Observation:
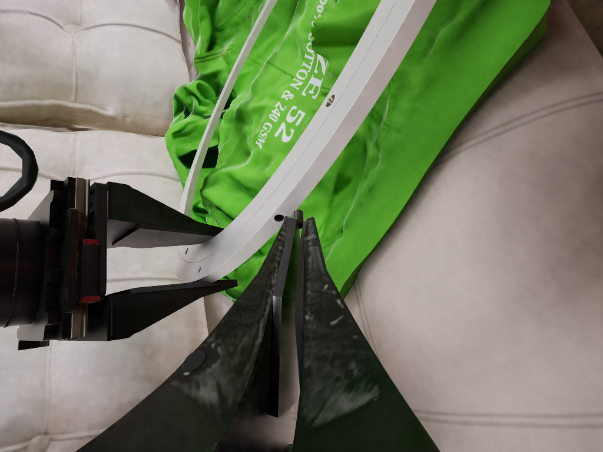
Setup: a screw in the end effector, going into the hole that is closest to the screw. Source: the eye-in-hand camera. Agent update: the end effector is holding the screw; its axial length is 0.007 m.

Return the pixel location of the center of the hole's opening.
[279, 218]
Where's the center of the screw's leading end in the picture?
[298, 212]
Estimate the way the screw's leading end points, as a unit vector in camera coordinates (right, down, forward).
[-0.06, -0.85, 0.53]
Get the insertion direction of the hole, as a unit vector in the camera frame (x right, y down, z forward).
[-0.07, -0.71, 0.70]
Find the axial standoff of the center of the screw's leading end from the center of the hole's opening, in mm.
4 mm
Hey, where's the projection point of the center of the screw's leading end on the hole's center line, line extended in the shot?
[279, 224]
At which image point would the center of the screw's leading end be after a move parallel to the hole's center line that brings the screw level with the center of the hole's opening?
[297, 206]
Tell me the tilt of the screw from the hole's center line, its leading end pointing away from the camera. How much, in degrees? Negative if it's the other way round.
-13
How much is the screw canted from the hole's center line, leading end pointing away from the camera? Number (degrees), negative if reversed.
-13
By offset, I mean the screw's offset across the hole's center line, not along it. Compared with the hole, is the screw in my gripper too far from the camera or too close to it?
It's too close to the camera.
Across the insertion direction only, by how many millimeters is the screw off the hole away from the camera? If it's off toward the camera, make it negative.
-6 mm
